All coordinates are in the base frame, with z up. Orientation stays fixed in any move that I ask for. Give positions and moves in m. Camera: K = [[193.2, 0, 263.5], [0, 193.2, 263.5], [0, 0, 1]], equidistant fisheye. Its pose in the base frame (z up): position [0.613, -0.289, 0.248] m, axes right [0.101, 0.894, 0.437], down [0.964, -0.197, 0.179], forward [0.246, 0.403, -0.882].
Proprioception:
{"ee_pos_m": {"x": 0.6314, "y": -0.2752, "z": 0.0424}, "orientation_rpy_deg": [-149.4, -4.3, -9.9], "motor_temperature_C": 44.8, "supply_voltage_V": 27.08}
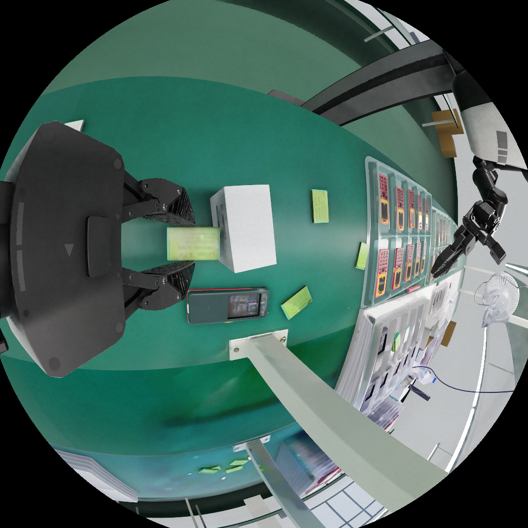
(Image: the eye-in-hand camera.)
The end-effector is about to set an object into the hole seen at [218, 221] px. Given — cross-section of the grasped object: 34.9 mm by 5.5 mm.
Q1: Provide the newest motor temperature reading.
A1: 44.8 C

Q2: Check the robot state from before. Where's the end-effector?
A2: {"x": 0.6314, "y": -0.2752, "z": 0.0424}
